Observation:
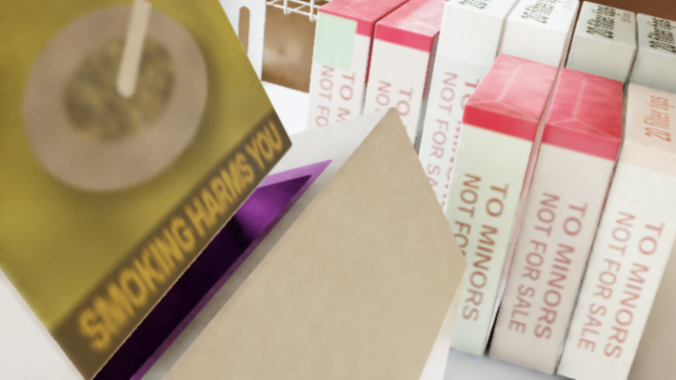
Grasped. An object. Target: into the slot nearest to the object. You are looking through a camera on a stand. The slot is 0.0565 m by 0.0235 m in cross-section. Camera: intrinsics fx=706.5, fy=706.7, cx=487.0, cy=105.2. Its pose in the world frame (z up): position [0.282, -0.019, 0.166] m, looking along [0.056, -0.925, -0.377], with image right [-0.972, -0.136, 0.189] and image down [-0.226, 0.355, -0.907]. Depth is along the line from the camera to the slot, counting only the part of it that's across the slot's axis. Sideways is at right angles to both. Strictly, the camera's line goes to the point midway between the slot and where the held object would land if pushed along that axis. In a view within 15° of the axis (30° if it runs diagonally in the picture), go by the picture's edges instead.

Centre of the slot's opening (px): [178, 274]
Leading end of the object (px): [158, 249]
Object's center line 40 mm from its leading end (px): [7, 14]
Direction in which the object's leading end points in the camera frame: [0.33, 0.86, 0.38]
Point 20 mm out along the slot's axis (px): [114, 172]
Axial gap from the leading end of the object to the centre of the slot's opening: 0.007 m
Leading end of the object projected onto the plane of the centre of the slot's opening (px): [180, 285]
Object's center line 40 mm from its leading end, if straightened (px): [10, 13]
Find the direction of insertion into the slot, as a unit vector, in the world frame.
[-0.53, -0.04, -0.85]
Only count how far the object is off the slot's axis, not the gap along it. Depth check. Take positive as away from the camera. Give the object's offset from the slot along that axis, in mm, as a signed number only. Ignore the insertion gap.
-5
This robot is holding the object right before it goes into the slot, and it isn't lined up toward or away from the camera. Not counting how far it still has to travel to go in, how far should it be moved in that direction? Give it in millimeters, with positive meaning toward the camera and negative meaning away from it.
-5 mm
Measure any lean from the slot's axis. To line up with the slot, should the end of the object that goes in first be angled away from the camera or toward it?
toward
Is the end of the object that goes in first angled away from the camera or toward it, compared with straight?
away
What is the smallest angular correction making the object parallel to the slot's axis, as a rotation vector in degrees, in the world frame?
[3, 2, -2]
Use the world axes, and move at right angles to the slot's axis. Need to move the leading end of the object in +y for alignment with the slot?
No
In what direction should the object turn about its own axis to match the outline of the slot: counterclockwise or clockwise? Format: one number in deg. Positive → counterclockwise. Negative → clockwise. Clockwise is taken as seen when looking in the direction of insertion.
-1
